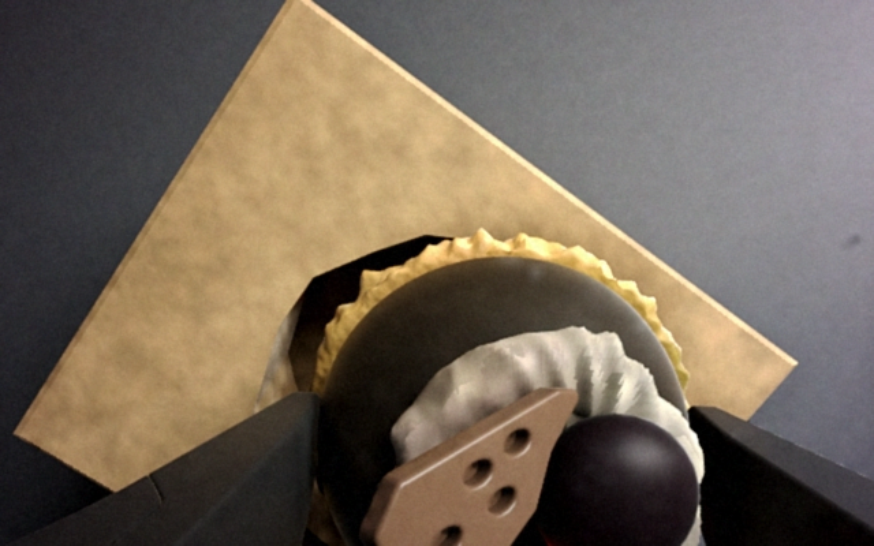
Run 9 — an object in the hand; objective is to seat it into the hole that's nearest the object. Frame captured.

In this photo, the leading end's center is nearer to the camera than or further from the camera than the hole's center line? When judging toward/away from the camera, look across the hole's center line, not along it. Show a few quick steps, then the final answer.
Leading end at [492, 411], hole at [440, 419]
Gap along the axis ≈ 2.6 mm
Pushed straight in, it lands at [491, 404]
Its miss has a component of 8.0 px nearer to the camera
Scale that way ≈ 5.23 px/mm
Offset = 8.0 / 5.23 = 1.5 mm
Answer: Nearer

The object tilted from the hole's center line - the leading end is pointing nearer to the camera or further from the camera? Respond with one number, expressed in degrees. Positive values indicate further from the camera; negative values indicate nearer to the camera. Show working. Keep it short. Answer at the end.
If it were straight, the object would be seen about 25° from end-on
It's seen about 25° from end-on
Its back end leans 25 - 25 = 0°
Answer: 0

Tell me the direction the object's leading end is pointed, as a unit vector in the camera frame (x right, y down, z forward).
[-0.02, -0.22, 0.97]

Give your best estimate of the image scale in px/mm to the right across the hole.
5.6

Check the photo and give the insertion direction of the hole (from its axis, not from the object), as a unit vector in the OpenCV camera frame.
[-0.01, -0.23, 0.97]

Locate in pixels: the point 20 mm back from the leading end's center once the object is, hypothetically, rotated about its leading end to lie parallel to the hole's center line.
[505, 470]

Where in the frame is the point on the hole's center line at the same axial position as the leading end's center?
[441, 426]
